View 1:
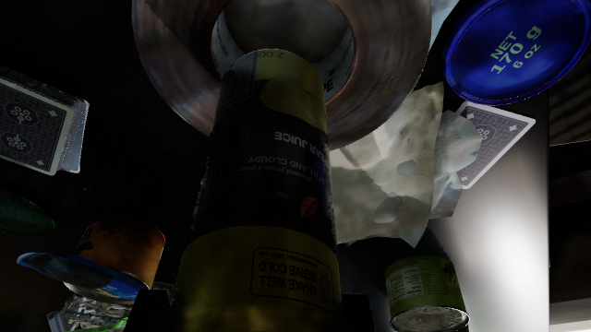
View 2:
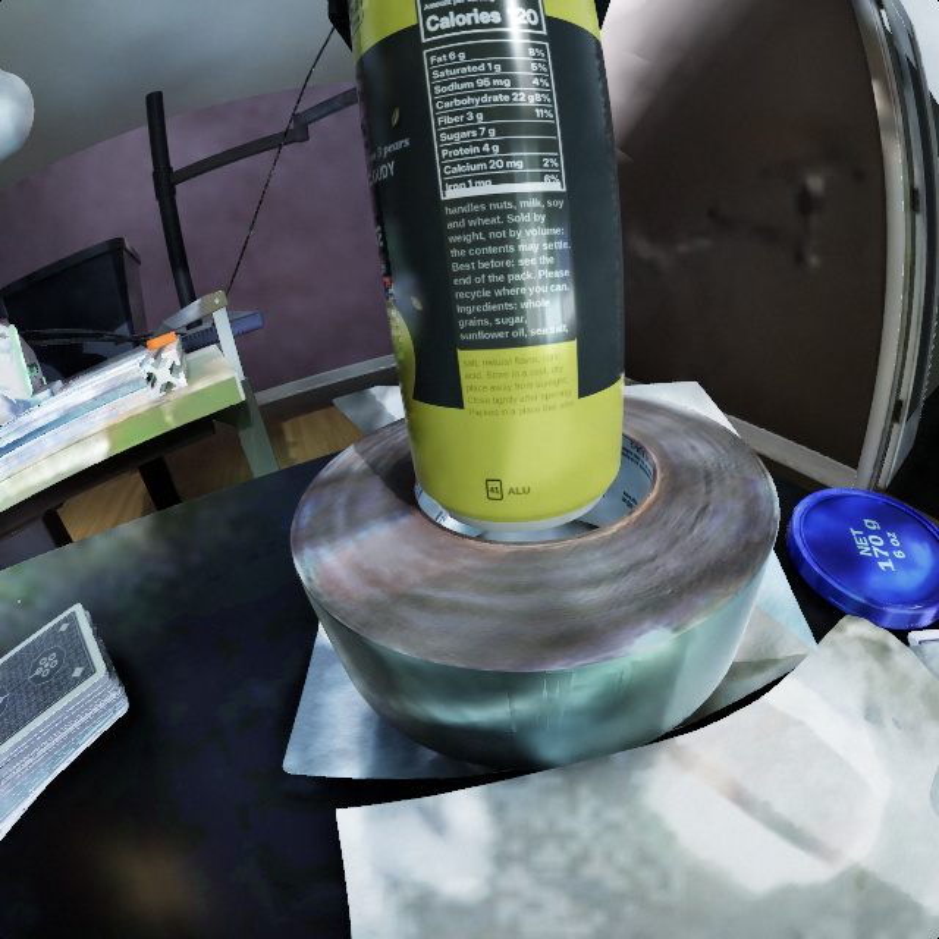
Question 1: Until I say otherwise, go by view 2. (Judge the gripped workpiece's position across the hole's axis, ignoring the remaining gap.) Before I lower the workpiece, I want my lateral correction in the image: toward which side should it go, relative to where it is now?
The right.
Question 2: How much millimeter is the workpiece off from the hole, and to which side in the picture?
4.4 mm to the left
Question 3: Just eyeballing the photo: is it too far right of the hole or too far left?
It's too far left.
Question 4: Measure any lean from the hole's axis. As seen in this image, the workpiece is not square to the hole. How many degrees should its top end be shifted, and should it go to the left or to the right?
2 degrees, to the left
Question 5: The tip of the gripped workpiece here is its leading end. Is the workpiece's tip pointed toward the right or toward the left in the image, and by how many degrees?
Toward the left, 2°
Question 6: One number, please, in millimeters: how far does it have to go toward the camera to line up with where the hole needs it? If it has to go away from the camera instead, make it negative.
-16.3 mm
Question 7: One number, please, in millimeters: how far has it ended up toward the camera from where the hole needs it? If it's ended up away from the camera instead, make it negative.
+16.3 mm
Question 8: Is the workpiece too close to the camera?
Yes.
